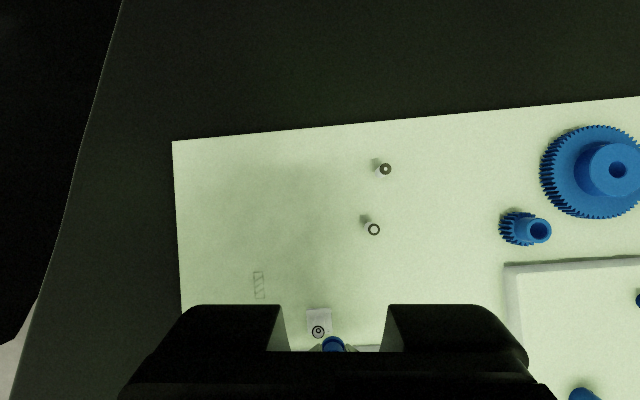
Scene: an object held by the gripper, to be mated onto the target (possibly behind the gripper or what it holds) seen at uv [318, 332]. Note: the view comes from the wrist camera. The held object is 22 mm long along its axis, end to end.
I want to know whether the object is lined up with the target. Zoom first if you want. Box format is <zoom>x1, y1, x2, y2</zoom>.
<zoom>290, 270, 390, 370</zoom>
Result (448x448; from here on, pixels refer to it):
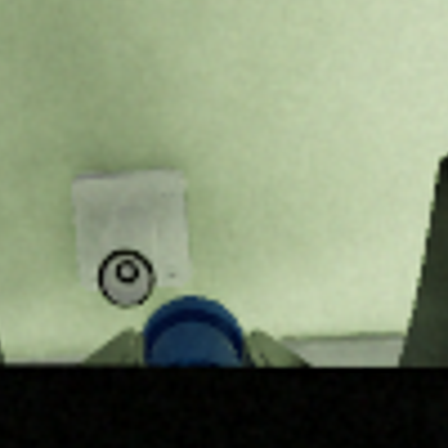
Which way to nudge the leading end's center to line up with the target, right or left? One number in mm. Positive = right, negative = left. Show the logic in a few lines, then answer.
Leading end at (192, 350), target at (126, 280)
Gap along the axis ≈ 12.4 mm
Pushed straight on, it lands at (192, 302)
Its miss has a component of 67.1 px right
Scale that way ≈ 6.92 px/mm
Offset = 67.1 / 6.92 = 9.7 mm
Answer: -9.7
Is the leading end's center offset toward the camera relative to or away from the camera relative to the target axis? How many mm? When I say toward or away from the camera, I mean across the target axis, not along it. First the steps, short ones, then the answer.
Leading end at (192, 350), target at (126, 280)
Gap along the axis ≈ 12.4 mm
Pushed straight on, it lands at (192, 302)
Its miss has a component of 17.3 px away from the camera
Scale that way ≈ 7.02 px/mm
Offset = 17.3 / 7.02 = 2.5 mm
Answer: away, 2.5 mm
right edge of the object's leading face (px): (248, 354)
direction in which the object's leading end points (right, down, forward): [0.04, 0.06, 1.00]
